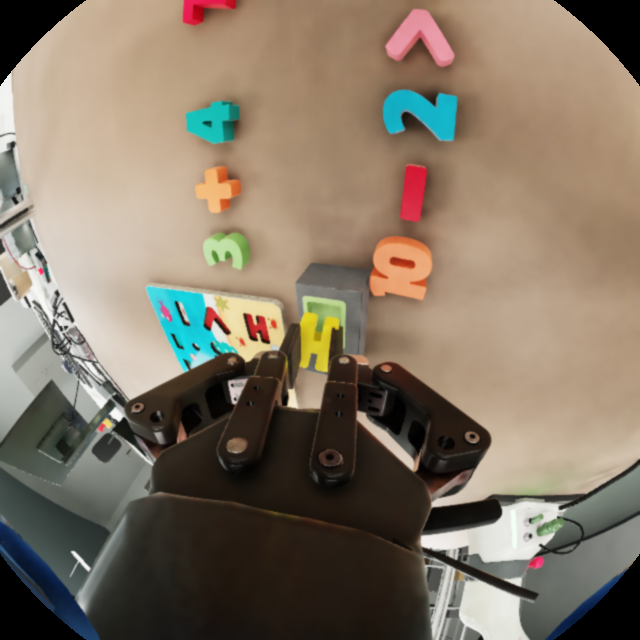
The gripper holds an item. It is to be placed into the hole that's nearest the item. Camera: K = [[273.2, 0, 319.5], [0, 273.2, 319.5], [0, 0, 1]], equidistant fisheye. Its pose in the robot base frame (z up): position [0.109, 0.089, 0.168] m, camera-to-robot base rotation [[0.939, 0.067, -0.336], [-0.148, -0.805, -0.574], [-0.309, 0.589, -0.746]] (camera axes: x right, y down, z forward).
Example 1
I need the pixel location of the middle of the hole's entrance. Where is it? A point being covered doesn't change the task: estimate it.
(324, 323)

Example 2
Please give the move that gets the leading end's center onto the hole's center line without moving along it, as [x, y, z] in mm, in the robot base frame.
[-0.2, -0.5, 0.0]

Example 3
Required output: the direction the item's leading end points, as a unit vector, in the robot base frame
[-0.24, -0.22, -0.94]

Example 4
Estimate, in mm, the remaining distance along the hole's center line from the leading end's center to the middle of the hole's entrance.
15.2 mm

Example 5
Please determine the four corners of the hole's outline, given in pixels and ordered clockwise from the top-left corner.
(306, 301), (341, 306), (340, 344), (309, 339)

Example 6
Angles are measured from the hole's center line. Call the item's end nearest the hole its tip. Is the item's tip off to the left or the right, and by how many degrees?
The left, 6°

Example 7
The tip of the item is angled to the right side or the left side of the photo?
It is angled to the left side.

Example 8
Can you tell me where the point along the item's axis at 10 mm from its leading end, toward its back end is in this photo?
(315, 345)

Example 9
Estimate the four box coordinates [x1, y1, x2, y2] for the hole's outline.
[306, 301, 341, 344]

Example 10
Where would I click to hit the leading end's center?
(317, 337)

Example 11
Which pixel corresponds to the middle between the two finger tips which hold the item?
(317, 340)

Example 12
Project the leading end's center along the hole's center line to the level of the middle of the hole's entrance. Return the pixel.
(324, 323)

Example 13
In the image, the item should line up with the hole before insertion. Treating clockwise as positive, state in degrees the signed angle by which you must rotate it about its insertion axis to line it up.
-9°

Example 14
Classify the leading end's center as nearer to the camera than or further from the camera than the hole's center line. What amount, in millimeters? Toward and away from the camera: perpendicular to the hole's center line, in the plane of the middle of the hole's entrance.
0.5 mm nearer

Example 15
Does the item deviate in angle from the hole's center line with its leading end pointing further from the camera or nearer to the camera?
Further

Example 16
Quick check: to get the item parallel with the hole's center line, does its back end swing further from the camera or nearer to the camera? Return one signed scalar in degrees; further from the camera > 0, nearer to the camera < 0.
18

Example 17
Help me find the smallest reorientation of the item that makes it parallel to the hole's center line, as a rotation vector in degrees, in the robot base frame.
[13, -14, 0]
